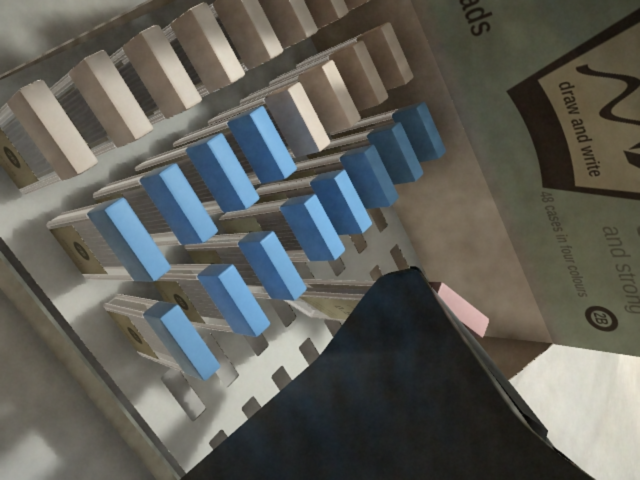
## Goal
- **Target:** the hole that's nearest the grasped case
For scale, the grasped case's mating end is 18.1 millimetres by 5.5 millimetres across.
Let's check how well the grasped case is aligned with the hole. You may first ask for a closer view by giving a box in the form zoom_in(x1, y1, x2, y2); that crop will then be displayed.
zoom_in(250, 200, 440, 390)
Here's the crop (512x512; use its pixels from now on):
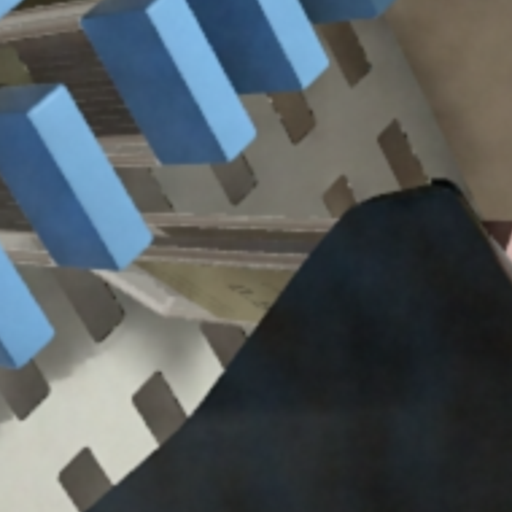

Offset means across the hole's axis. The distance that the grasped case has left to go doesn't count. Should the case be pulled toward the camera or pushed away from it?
pulled

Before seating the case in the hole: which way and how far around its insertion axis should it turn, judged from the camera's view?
clockwise 23°

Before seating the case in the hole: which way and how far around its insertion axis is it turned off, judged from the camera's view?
counterclockwise 23°

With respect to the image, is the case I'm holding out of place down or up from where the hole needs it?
up

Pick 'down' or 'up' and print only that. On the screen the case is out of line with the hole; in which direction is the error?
up

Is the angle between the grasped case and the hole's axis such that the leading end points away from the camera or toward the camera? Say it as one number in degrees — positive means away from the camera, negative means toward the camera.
6
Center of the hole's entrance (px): (78, 275)
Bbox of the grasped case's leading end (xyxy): [54, 210, 181, 318]
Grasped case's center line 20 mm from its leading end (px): (211, 272)
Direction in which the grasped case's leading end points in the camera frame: [-0.56, 0.05, 0.83]
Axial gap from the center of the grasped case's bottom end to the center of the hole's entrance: 2.6 mm
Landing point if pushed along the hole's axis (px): (106, 264)
